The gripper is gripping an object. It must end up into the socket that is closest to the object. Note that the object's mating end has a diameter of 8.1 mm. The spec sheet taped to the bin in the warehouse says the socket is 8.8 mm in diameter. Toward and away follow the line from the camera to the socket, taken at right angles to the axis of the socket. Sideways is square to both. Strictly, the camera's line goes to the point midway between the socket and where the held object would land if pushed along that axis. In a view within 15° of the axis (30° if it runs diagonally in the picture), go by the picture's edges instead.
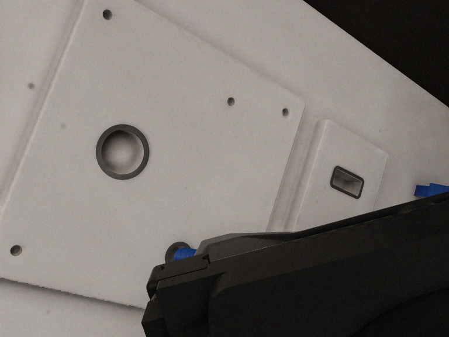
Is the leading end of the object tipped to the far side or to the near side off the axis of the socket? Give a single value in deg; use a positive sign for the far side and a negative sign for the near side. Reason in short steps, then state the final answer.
Leading end at x=182, y=257
10 mm back along its center line: x=196, y=259
If it were straight, that would be at x=193, y=262
The difference has a component of 1.1 px to the far side
At about 2.2 px/mm, that's 1.1 / 2.2 = 0.5 mm
Its tail end leans asin(0.5 / 10) = 3° that way, so its leading end points to the near side
Answer: -3

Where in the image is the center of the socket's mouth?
x=178, y=256

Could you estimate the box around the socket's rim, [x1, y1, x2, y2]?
[169, 246, 188, 267]

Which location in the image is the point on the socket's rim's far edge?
x=187, y=260

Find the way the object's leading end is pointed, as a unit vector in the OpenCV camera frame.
[-0.62, 0.06, 0.79]

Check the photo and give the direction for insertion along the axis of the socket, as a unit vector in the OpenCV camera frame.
[-0.53, -0.05, 0.85]

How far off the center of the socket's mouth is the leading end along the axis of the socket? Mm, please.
3.4 mm

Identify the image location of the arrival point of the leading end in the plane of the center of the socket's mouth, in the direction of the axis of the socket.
x=178, y=255
